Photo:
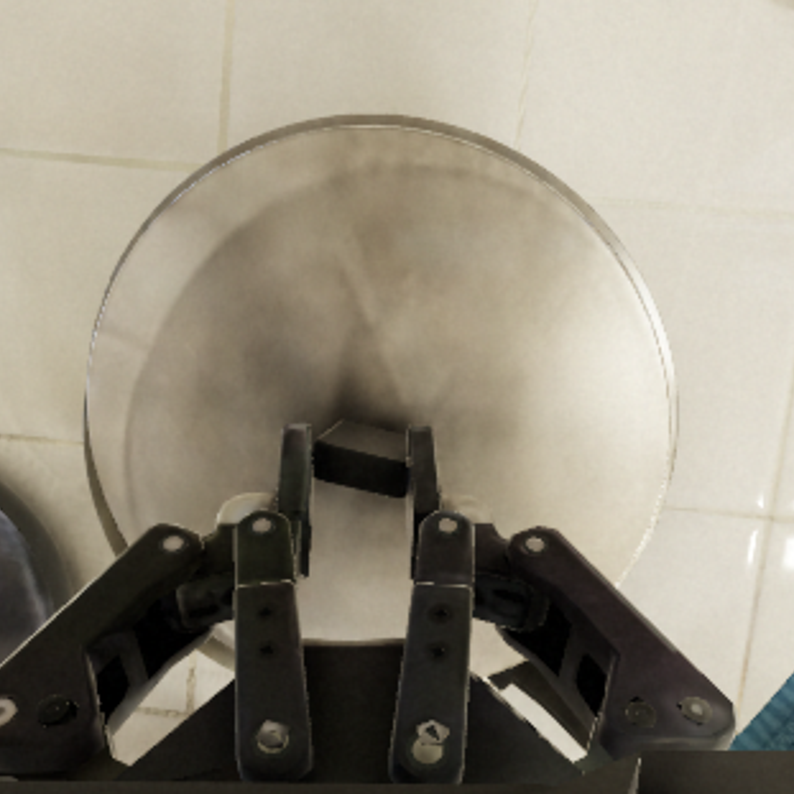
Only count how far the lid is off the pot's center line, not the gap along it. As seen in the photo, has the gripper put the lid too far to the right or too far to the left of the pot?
It has put it too far to the right.
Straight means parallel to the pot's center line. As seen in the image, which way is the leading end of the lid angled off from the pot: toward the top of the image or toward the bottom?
top
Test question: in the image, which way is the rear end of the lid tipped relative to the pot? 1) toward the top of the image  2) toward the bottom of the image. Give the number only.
2
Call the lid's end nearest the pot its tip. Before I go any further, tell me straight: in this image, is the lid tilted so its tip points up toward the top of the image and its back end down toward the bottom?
Yes
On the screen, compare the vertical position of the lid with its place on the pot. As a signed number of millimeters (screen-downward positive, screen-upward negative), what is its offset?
-5.2 mm
